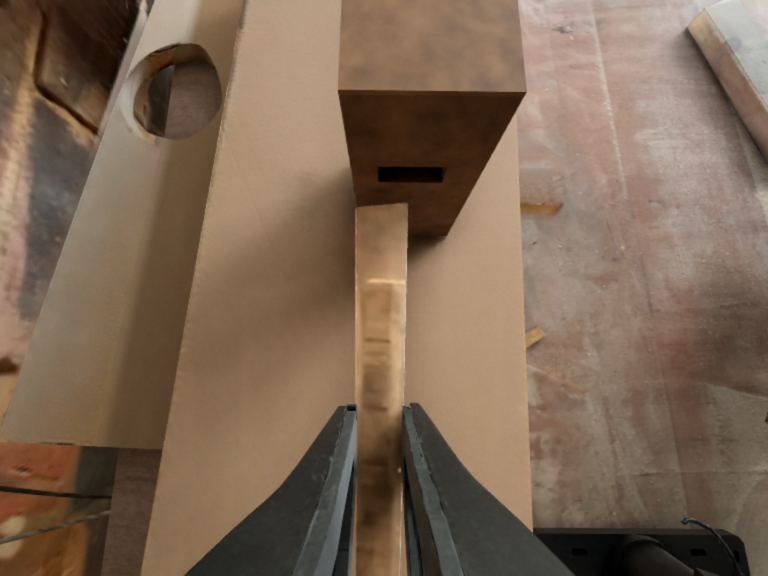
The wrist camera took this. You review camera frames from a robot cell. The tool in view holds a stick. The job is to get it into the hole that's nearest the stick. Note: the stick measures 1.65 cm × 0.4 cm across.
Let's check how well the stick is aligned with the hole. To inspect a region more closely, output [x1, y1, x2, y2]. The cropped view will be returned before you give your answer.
[230, 70, 540, 380]
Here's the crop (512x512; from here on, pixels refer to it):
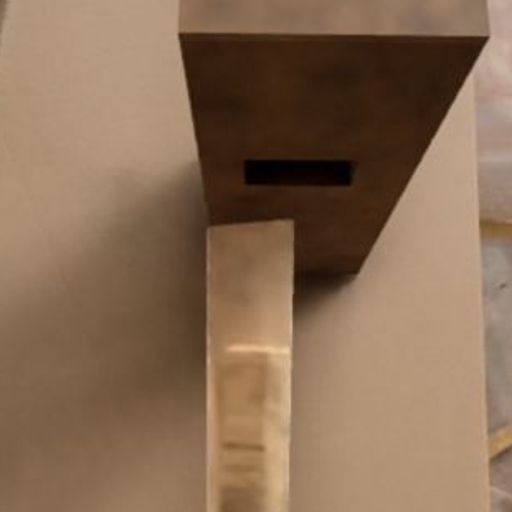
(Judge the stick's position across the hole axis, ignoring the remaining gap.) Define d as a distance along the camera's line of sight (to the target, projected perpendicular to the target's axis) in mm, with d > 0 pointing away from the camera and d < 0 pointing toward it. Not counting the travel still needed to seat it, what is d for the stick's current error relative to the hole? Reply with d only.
1.2
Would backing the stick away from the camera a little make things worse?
Yes
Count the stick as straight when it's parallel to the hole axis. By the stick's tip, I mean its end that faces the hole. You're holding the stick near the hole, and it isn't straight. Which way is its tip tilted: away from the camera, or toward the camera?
toward
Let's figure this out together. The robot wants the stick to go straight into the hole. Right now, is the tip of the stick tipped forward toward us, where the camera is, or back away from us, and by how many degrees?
Forward toward us, 6.2 degrees.
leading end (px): (252, 222)
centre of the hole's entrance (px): (299, 173)
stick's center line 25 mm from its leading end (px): (252, 351)
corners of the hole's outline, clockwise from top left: (243, 159), (359, 160), (350, 186), (244, 185)
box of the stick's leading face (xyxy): [209, 218, 294, 225]
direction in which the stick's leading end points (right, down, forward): [-0.01, -1.00, 0.10]
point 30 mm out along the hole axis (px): (301, 323)
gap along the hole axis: 9.4 mm
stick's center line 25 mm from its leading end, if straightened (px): (251, 349)
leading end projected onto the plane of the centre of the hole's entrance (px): (252, 177)
